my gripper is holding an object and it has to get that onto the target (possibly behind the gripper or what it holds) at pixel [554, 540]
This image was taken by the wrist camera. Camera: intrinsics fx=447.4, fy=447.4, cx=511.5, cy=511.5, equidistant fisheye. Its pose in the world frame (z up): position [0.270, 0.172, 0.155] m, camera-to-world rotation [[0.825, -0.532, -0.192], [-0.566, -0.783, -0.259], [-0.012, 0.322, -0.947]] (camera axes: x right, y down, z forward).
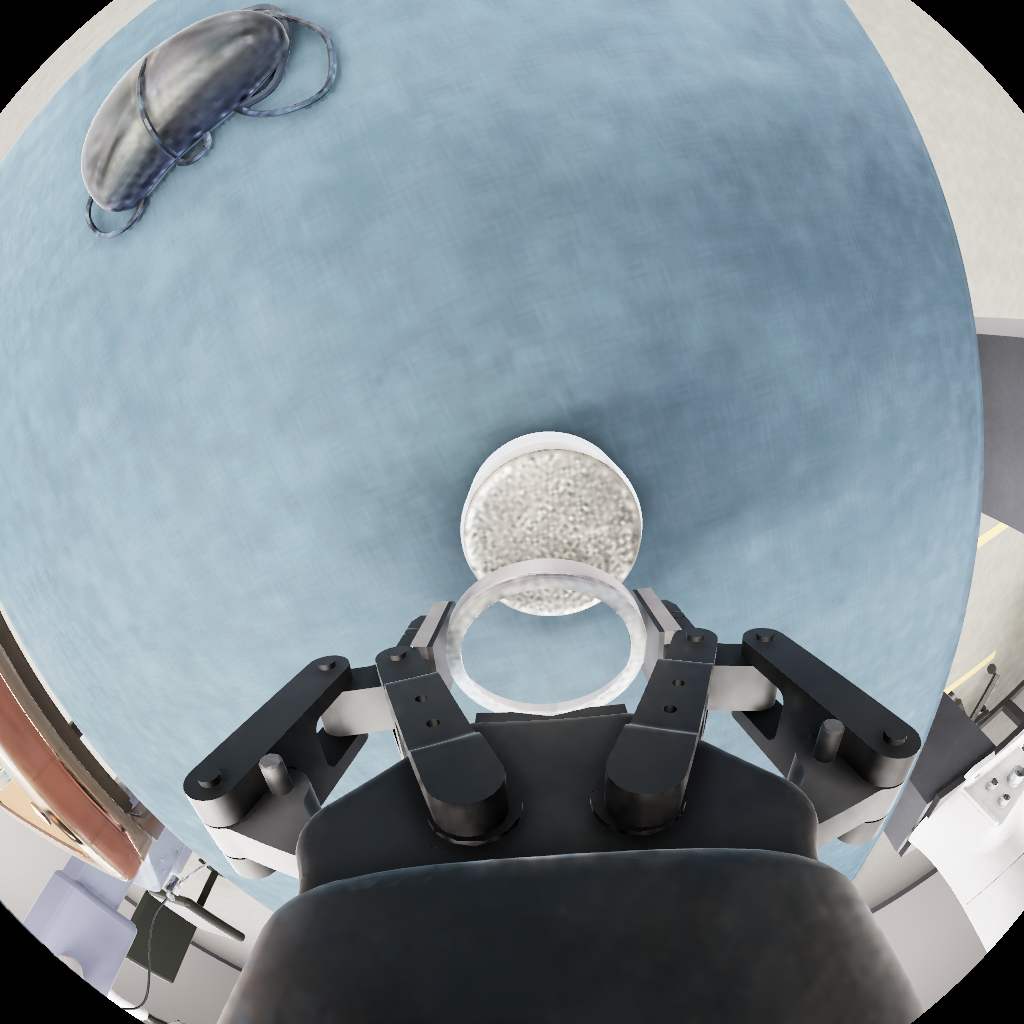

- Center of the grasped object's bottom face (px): [545, 642]
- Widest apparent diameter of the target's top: 180 px
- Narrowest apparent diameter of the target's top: 166 px
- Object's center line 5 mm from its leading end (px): [546, 652]
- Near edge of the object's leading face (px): [533, 559]
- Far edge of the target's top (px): [563, 617]
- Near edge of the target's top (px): [542, 451]
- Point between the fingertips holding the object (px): [544, 623]
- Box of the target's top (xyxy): [463, 451, 642, 617]
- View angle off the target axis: 23°
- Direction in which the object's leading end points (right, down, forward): [0.02, -0.41, 0.91]
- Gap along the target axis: 9.5 mm
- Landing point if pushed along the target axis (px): [544, 626]
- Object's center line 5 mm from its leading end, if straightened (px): [546, 651]

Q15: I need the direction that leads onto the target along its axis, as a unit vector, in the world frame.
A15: [0.00, 0.00, -1.00]

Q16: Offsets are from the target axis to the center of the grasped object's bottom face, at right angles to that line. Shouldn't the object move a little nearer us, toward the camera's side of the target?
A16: Yes

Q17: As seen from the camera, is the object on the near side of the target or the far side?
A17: far

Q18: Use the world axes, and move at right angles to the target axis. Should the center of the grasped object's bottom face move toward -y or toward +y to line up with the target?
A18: +y

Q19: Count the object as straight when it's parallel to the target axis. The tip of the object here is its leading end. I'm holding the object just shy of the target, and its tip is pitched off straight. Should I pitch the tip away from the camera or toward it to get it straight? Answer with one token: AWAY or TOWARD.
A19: AWAY

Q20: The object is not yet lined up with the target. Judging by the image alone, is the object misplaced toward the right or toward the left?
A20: Toward the left

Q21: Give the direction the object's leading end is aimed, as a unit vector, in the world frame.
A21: [0.06, 0.08, -1.00]

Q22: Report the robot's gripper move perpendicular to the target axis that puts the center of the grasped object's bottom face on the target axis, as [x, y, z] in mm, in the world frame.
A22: [19.4, 24.5, 0.0]
